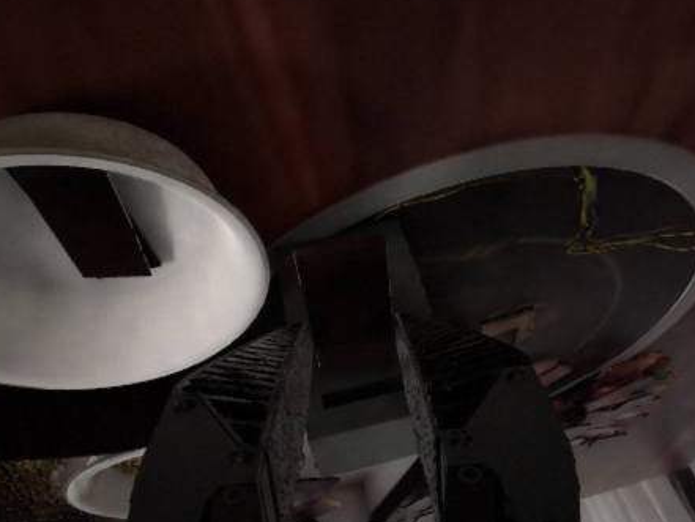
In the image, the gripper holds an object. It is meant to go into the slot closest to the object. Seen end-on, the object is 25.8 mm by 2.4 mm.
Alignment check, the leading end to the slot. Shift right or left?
Right

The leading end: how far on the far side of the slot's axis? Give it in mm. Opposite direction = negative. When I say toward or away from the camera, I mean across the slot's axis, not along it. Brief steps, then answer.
Leading end at [358, 362], slot at [364, 391]
Gap along the axis ≈ 2.7 mm
Pushed straight in, it lands at [358, 366]
Its miss has a component of 25.9 px away from the camera
Scale that way ≈ 2.75 px/mm
Offset = 25.9 / 2.75 = 9.4 mm
Final answer: +9.4

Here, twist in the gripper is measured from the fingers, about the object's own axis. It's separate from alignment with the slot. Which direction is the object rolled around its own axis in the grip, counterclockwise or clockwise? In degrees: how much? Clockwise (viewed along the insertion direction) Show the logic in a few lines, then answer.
Across its leading end, its midline runs from [320, 370] to [395, 355]
Square in the fingers, that would run from [320, 366] to [395, 359]
So it's rolled about 7° counterclockwise
Final answer: Counterclockwise, 7°

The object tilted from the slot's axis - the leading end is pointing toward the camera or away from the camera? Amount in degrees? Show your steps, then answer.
If it were straight, the object would be seen about 27° from end-on
It's seen about 35° from end-on
Its rear end leans 35 - 27 = 8° away from the camera, so its leading end points toward the camera
Final answer: Toward, 8°

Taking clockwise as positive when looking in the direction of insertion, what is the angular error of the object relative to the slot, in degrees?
3°

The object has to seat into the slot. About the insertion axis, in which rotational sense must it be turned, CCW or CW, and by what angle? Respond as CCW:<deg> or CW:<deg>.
CCW:3
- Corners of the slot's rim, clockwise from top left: [320, 394], [403, 374], [408, 389], [323, 409]
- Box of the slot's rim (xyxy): [320, 374, 408, 409]
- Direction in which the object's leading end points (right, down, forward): [0.08, 0.71, 0.70]
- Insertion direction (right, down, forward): [0.06, 0.61, 0.79]
